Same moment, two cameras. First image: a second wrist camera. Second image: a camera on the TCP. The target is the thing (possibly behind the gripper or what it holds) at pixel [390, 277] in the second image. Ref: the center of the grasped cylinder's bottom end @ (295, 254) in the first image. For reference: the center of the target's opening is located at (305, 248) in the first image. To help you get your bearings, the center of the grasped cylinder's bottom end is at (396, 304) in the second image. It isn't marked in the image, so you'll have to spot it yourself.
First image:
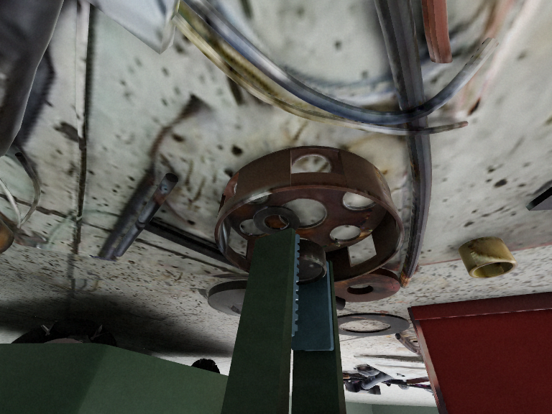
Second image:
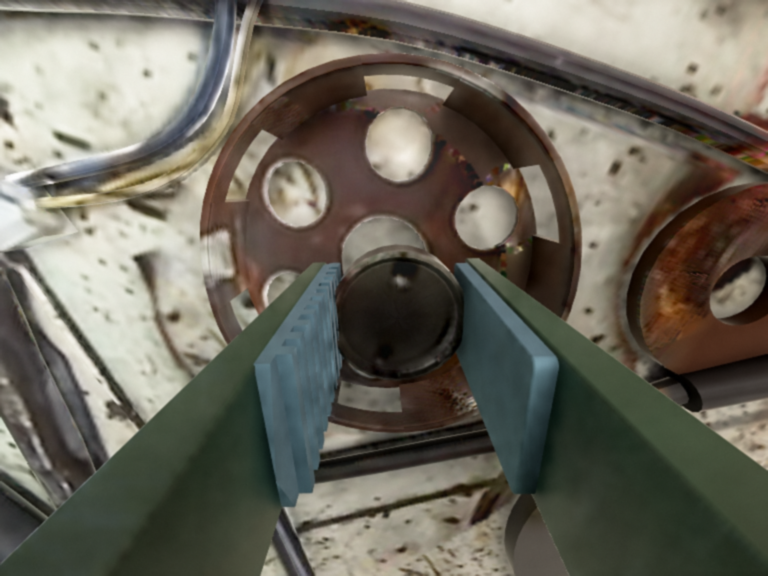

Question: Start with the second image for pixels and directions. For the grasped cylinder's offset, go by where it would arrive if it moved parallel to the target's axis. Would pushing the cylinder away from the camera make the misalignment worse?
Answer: Yes
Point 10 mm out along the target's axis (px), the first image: (306, 265)
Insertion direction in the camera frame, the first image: [0.06, -0.76, 0.65]
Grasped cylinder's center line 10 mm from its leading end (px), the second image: (397, 319)
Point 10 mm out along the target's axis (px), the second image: (391, 289)
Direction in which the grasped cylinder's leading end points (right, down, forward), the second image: [0.01, -0.30, 0.95]
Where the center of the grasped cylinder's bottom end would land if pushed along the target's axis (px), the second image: (396, 303)
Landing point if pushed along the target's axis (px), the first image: (295, 252)

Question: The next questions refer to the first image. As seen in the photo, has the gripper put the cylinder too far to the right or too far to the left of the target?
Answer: It has put it too far to the left.

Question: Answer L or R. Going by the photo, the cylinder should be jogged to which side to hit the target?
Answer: R
